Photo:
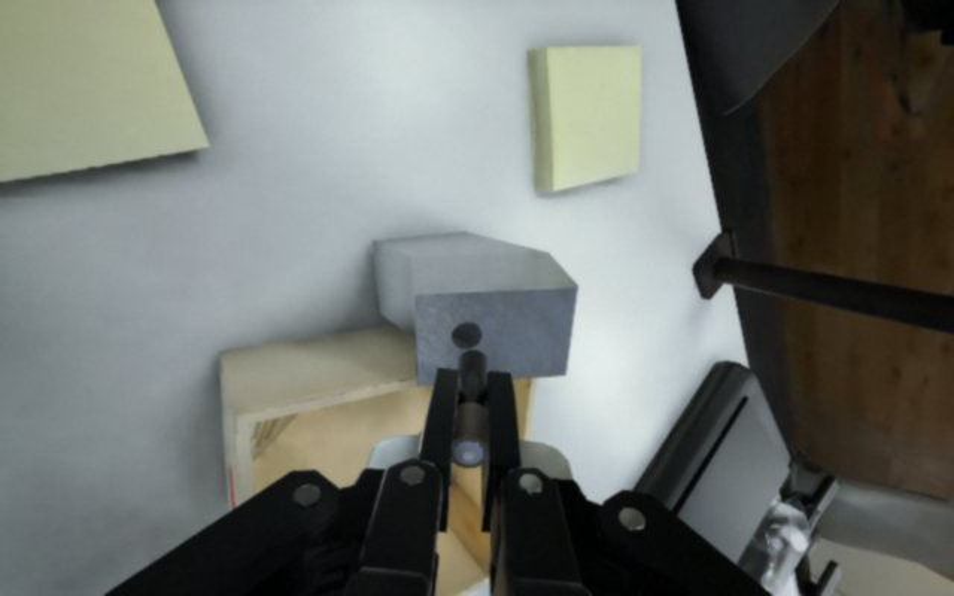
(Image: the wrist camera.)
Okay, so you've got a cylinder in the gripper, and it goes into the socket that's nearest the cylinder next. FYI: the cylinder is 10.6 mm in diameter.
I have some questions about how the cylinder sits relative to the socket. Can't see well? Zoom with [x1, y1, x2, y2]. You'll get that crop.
[380, 270, 570, 460]
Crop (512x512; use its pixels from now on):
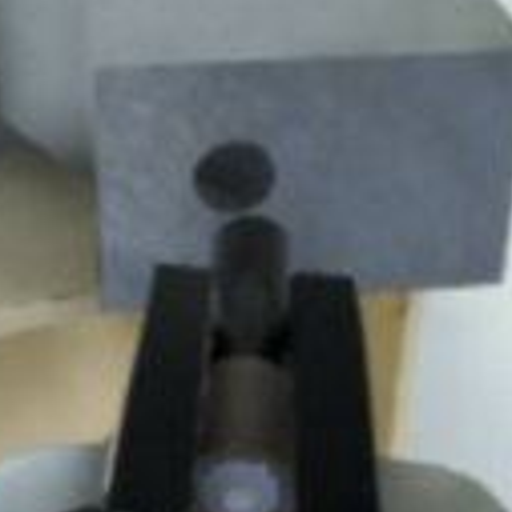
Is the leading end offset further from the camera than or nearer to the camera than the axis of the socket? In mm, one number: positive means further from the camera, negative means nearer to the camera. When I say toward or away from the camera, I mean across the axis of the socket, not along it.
3.2
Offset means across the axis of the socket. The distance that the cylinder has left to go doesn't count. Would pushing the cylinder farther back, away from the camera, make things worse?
Yes
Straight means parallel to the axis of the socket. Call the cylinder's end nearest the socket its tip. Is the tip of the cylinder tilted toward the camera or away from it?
away
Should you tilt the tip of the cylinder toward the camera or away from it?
toward
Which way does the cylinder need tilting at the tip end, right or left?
Left
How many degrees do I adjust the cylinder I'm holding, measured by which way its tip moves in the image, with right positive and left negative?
-9°
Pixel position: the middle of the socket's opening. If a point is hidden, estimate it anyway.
(234, 178)
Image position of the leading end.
(250, 250)
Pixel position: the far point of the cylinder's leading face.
(259, 285)
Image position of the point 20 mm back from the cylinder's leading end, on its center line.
(246, 343)
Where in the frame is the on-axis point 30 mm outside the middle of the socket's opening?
(271, 311)
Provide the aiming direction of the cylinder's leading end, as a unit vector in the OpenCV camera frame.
[0.02, -0.39, 0.92]
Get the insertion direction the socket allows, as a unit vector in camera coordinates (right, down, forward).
[-0.16, -0.43, 0.89]
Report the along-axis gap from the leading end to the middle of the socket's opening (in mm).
12.8
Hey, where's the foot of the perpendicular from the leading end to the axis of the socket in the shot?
(248, 229)
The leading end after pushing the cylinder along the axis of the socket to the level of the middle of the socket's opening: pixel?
(236, 198)
